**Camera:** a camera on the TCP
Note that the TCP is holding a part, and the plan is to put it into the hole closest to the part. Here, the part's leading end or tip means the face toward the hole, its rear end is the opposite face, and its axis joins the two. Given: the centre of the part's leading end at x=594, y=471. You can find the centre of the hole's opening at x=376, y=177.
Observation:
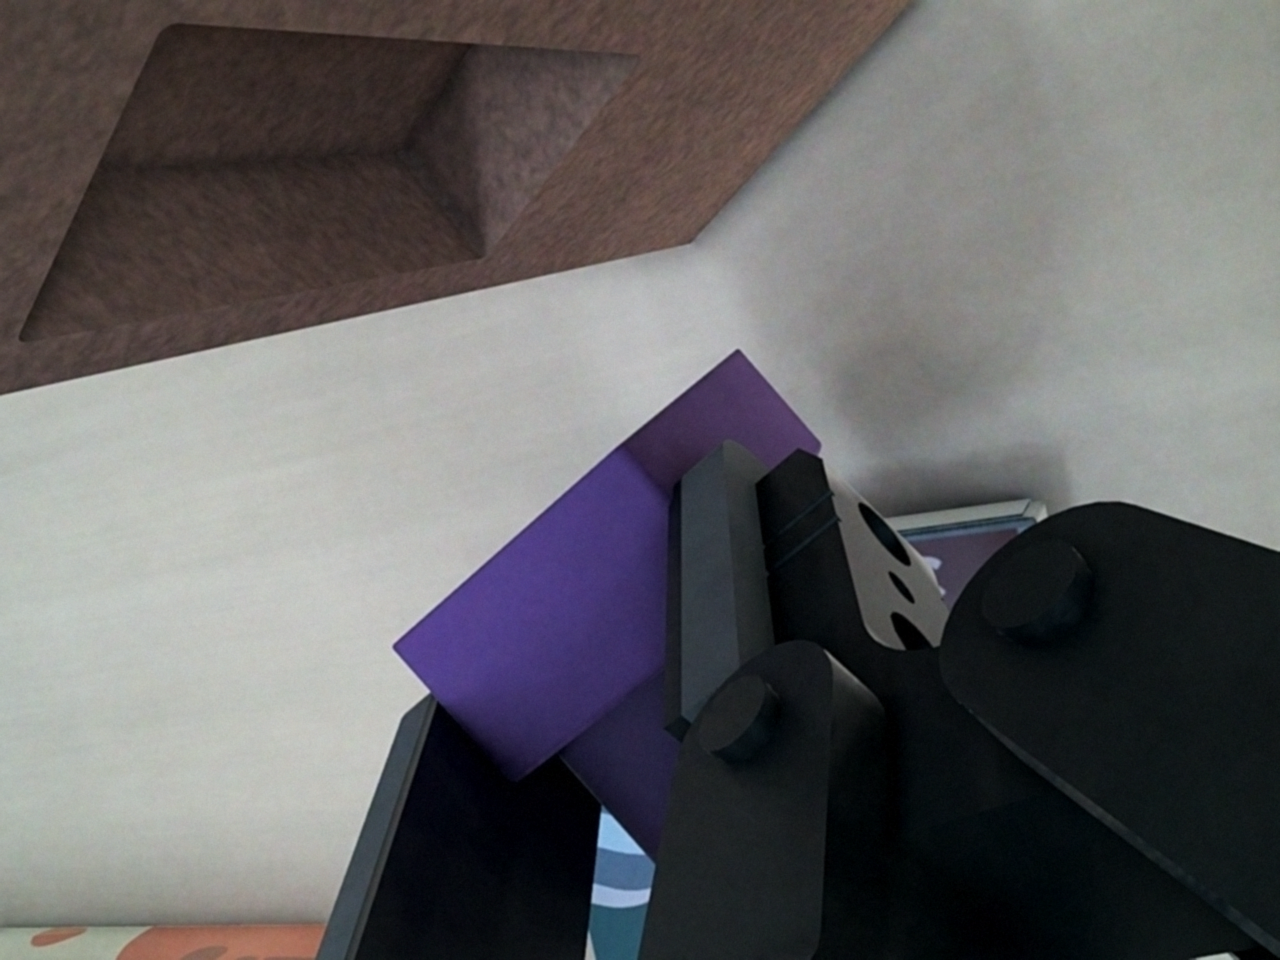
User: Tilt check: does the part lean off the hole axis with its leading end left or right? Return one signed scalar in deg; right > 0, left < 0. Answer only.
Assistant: -2.4
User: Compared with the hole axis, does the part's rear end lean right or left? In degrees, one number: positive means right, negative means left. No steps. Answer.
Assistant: 2.4
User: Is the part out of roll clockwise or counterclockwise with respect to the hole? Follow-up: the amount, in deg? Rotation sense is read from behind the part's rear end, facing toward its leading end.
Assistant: clockwise, 13.4 degrees
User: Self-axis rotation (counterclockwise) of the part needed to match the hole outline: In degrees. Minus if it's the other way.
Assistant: 13.4
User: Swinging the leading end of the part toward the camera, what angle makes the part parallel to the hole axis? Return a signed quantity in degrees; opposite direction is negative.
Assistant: -8.3
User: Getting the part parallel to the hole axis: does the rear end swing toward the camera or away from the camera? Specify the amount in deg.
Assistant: toward, 8.3 degrees
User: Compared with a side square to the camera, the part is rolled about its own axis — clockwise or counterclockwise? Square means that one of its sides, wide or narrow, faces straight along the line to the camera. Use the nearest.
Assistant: counterclockwise
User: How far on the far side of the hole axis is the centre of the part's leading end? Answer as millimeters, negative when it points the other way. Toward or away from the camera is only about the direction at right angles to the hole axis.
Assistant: 27.6
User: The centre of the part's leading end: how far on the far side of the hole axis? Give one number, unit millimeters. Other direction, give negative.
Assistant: 27.6
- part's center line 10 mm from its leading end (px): x=650, y=535
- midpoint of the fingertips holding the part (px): x=631, y=675
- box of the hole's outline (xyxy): [14, 22, 642, 344]
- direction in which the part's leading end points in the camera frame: [-0.66, -0.75, -0.02]
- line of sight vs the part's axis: 89.4 degrees
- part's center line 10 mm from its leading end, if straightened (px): x=647, y=537
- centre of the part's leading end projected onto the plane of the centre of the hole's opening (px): x=433, y=270
